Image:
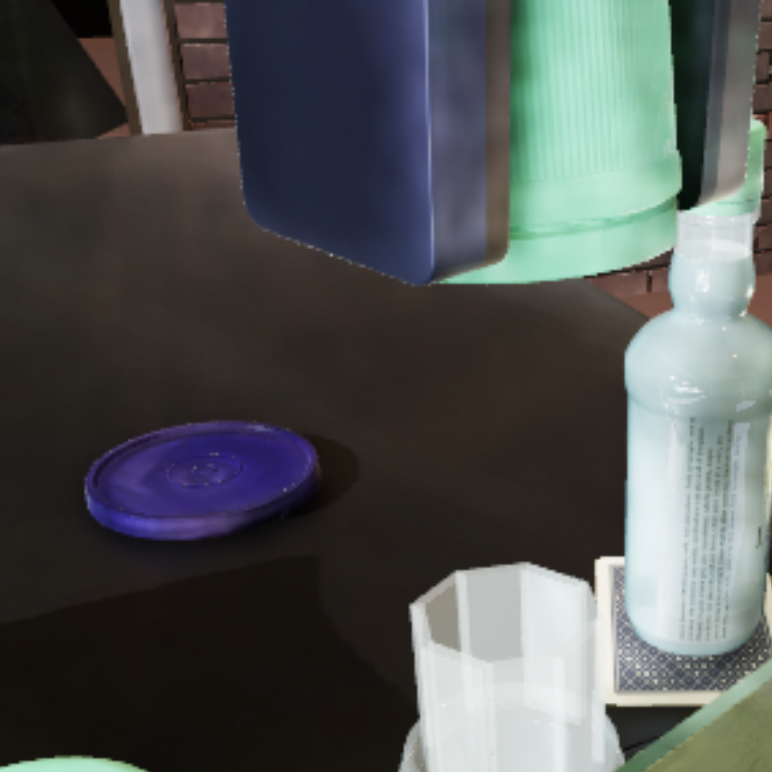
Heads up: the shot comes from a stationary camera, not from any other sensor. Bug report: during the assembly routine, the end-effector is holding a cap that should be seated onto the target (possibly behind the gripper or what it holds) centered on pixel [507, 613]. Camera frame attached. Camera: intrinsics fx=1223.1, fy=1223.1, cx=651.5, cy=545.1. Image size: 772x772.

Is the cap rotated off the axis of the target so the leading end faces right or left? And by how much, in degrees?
Right, 4°
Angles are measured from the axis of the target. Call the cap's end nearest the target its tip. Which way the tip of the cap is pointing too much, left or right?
It points too much to the right.
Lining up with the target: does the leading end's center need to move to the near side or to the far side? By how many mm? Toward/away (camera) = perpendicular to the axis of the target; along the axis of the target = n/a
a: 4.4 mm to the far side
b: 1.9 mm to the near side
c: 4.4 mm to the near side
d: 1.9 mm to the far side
a
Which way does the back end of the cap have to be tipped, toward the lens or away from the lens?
Toward the lens
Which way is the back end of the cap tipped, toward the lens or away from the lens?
Away from the lens
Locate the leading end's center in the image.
[532, 247]
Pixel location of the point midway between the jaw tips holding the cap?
[513, 215]
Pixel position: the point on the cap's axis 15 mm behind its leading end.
[513, 58]
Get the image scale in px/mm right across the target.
9.6
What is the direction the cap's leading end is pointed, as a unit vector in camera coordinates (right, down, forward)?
[0.06, 0.89, 0.44]
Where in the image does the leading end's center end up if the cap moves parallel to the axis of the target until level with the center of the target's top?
[541, 635]
